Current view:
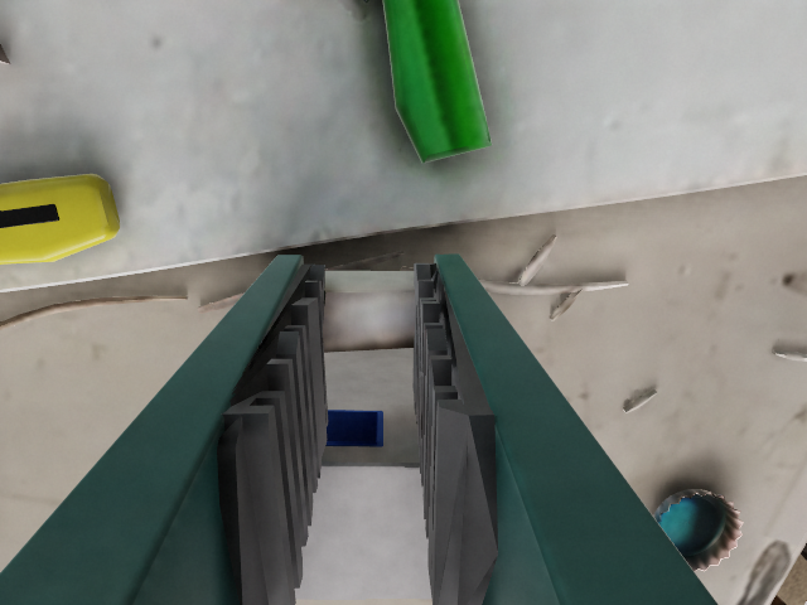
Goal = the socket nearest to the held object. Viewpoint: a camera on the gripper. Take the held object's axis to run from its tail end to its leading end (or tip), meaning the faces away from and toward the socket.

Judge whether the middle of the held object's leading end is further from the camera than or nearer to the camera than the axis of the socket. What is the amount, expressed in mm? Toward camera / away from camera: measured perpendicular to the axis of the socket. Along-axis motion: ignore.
nearer, 1.1 mm

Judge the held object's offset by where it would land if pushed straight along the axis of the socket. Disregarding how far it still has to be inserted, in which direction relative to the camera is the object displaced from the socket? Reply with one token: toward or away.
toward

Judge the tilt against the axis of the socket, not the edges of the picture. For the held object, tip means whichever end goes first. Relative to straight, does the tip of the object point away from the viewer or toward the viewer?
away

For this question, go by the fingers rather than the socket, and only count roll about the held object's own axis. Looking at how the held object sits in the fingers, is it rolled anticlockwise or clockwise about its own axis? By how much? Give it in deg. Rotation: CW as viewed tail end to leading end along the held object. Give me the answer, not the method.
anticlockwise, 8°

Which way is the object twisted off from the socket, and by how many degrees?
Counterclockwise, 8°

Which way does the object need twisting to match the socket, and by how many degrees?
Clockwise, 8°

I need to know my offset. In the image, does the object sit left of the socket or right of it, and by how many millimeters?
Right of it, 8.5 mm

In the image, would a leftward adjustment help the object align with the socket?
Yes

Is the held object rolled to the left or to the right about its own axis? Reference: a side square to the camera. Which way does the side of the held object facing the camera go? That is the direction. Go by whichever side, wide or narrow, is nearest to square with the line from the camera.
right

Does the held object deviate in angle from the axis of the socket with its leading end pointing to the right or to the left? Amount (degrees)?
right, 1°

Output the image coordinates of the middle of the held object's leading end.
[372, 336]

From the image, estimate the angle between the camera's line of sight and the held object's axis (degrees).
65°

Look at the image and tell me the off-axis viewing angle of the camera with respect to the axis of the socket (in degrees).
63°

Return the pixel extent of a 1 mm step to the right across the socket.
5.7

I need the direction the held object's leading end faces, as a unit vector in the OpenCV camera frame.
[-0.03, 0.93, 0.36]

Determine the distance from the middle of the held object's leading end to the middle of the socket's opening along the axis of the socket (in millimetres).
17.0 mm

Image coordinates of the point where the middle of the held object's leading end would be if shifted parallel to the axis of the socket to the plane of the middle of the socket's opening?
[369, 428]

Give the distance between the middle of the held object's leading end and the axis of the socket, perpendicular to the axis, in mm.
8.6 mm
